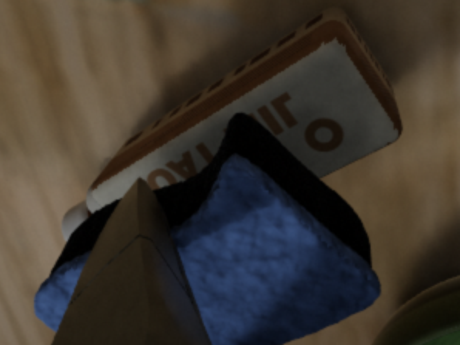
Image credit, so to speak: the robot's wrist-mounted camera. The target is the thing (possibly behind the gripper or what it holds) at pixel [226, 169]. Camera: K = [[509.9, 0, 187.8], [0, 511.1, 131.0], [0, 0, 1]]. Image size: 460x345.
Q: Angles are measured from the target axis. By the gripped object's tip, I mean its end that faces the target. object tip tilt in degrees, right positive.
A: -6
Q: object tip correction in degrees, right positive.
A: 6
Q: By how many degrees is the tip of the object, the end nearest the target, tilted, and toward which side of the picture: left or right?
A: 6° to the left
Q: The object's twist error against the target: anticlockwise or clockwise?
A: The twist error is anticlockwise.
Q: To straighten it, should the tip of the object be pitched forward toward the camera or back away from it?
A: The tip should be pitched forward toward the camera.
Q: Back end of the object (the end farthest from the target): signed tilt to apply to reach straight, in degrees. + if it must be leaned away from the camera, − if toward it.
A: 2°
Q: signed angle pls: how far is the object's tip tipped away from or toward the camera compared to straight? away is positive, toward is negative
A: +2°
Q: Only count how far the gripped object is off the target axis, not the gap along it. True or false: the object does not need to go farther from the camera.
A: True
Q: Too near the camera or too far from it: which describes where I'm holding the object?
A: Too far from it.
